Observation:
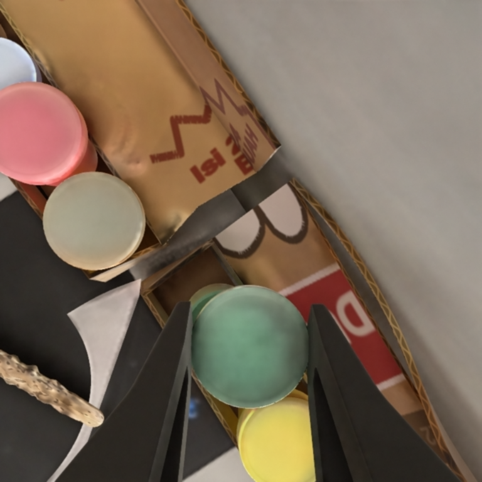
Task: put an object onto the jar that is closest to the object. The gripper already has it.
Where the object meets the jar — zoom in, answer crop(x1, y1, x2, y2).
crop(150, 240, 340, 430)
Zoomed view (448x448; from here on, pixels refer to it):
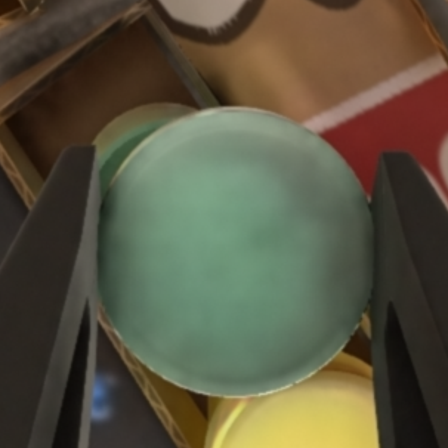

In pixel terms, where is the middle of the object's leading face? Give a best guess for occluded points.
(232, 241)

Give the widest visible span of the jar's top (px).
189

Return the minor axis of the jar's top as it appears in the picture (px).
184

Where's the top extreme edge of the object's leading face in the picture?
(232, 106)

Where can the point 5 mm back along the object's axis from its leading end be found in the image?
(234, 247)

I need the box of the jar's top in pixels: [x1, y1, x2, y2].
[80, 119, 266, 305]

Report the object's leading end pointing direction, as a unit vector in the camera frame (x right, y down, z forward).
[-0.03, 0.05, 1.00]

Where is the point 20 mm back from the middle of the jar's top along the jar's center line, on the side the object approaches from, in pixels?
(186, 238)

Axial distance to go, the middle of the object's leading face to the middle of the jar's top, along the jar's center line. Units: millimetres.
Hard to tell from nearly end-on: roughly 23 to 40 mm. A look from the side would help.

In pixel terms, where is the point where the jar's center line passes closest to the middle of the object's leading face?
(190, 248)

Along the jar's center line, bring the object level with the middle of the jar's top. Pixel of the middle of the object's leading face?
(210, 206)

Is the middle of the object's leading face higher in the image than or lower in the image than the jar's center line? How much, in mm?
0.7 mm higher

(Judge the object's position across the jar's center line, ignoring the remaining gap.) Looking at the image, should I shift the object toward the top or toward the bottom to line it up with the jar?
Shift it toward the bottom of the image.

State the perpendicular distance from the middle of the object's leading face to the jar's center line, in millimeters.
4.9
